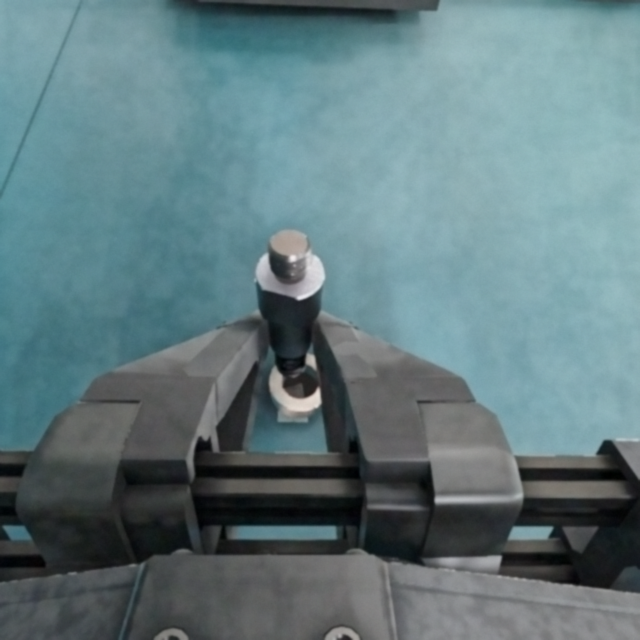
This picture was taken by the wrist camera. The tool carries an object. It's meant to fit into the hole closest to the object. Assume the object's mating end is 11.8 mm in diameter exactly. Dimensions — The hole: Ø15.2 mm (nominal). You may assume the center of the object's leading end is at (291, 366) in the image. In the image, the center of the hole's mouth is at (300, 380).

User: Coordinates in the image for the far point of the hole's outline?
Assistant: (300, 363)

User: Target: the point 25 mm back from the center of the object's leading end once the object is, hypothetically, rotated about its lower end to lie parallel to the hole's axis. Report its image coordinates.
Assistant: (290, 337)

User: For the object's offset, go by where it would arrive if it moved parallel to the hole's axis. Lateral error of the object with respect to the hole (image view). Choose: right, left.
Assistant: Left

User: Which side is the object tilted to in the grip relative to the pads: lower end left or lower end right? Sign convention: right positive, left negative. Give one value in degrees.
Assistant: -1

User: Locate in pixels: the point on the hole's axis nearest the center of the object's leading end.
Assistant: (300, 371)

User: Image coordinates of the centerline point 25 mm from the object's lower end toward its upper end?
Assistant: (290, 330)

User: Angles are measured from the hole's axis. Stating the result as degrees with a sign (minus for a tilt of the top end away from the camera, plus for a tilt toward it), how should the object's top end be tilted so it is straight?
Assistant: +6°

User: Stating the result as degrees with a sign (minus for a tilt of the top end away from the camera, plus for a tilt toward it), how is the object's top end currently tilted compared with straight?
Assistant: -6°

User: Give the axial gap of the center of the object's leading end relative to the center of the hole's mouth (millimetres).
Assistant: 10.4

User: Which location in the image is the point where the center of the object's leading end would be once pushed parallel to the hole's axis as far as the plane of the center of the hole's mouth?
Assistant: (291, 376)

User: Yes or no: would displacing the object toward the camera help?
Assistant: Yes

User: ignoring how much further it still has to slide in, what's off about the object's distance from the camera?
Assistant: it's too far

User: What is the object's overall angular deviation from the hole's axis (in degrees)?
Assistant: 6
